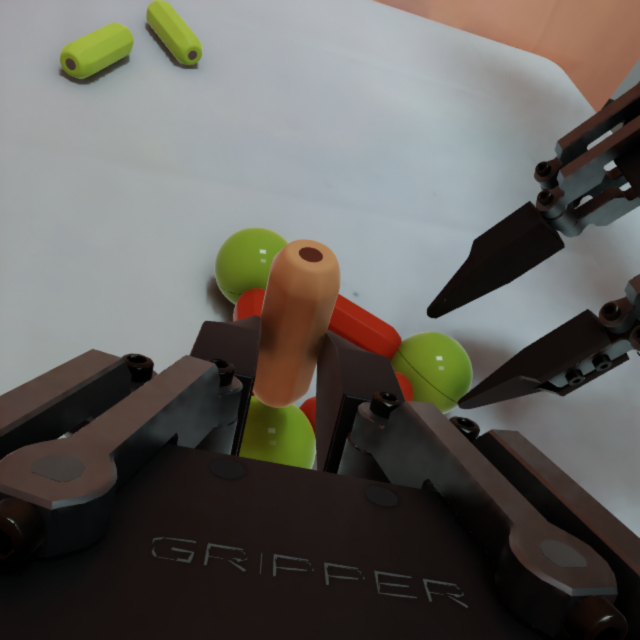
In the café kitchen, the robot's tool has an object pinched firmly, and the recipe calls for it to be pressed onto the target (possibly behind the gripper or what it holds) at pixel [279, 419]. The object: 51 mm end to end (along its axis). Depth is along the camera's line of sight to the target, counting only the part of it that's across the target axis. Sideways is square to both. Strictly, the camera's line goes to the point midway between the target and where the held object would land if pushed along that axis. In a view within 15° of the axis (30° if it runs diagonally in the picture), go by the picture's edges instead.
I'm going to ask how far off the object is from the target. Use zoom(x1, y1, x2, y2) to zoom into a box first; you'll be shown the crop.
zoom(170, 250, 420, 500)
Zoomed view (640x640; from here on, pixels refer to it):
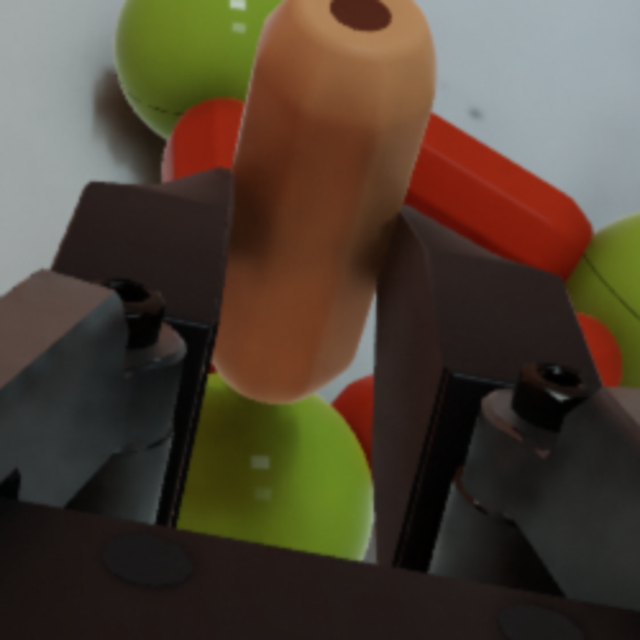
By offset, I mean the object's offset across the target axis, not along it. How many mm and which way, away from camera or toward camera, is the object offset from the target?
2.3 mm toward the camera.
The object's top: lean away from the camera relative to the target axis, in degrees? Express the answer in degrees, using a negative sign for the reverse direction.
2
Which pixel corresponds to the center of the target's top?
(280, 434)
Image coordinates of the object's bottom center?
(269, 363)
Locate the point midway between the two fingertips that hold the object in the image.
(306, 210)
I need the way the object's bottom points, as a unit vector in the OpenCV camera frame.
[-0.22, 0.73, 0.65]
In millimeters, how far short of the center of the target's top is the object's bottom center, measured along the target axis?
13.7 mm
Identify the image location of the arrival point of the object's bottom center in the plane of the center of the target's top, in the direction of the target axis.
(235, 426)
